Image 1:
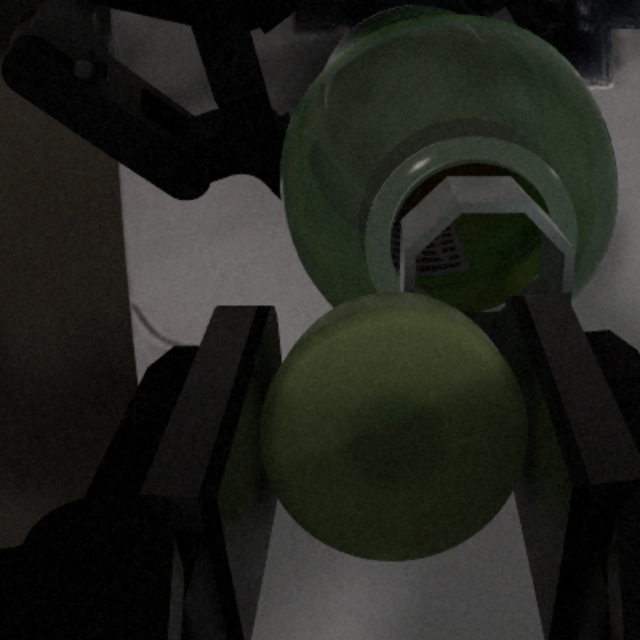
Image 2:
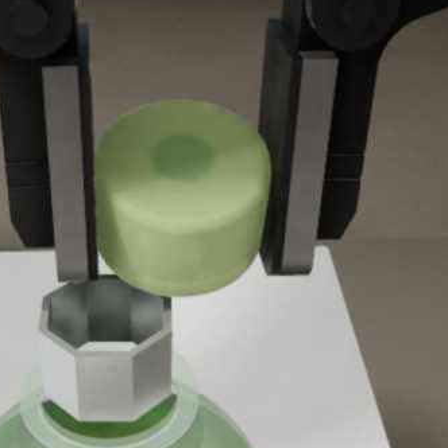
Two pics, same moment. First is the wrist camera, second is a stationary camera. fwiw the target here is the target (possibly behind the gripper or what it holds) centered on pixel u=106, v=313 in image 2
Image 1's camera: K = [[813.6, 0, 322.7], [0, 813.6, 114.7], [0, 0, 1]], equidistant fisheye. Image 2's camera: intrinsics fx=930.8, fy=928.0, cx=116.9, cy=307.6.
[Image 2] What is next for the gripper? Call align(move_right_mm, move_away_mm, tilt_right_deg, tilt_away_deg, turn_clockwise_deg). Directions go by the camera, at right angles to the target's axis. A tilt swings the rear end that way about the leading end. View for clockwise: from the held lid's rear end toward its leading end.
align(-12.4, -13.2, -1, 17, 0)
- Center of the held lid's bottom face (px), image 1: (393, 406)
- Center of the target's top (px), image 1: (489, 285)
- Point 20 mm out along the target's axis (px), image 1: (514, 350)
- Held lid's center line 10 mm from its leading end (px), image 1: (393, 424)
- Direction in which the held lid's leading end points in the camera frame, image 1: [0.08, 0.15, 0.99]
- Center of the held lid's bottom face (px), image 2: (177, 229)
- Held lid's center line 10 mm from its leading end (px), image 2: (180, 191)
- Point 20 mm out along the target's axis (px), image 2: (102, 214)
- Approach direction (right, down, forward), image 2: [0.02, 0.78, 0.63]
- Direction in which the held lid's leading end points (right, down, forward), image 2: [0.01, 0.57, 0.83]
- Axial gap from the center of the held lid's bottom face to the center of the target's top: 8.1 mm
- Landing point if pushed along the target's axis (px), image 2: (176, 266)
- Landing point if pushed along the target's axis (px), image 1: (392, 377)
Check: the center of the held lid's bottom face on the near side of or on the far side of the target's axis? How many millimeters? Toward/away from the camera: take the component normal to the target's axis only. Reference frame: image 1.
10.5 mm to the far side
